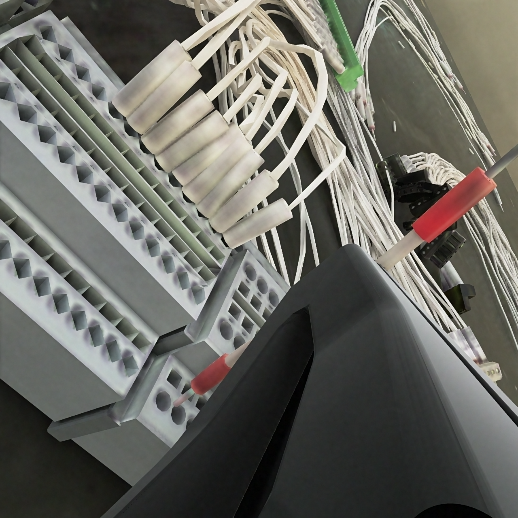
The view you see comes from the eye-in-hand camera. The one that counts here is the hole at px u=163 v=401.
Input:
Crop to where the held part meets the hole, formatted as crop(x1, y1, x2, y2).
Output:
crop(60, 290, 280, 510)
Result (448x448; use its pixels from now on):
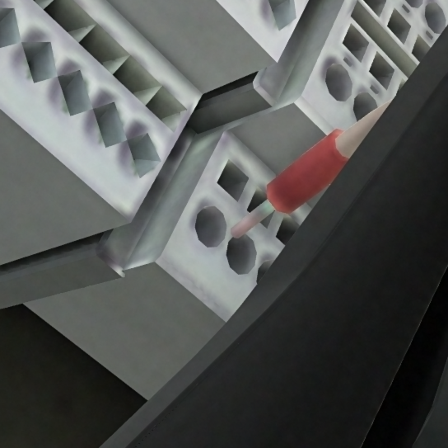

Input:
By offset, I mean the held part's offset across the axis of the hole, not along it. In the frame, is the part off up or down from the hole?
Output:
down

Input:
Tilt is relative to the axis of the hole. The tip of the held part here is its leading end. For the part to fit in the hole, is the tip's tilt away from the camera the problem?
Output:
Yes

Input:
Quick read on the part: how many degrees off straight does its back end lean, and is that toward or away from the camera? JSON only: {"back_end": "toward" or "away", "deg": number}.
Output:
{"back_end": "toward", "deg": 3}

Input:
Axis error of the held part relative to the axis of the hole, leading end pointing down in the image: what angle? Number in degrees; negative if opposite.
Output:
14

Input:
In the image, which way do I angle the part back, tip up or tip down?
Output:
Tip up

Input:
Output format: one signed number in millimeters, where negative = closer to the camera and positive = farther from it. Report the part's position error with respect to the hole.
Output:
-6.0

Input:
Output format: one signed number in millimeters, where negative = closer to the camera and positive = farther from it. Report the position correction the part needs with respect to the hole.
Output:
6.0

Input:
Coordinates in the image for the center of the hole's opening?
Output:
(210, 226)

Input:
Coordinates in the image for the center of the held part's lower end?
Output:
(235, 232)

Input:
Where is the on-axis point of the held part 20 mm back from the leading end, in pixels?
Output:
(357, 139)

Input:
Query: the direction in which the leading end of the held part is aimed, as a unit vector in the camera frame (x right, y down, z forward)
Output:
[-0.64, 0.56, 0.53]

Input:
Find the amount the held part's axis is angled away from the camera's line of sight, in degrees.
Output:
42 degrees

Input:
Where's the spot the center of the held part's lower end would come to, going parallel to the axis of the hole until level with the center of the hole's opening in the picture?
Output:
(171, 251)
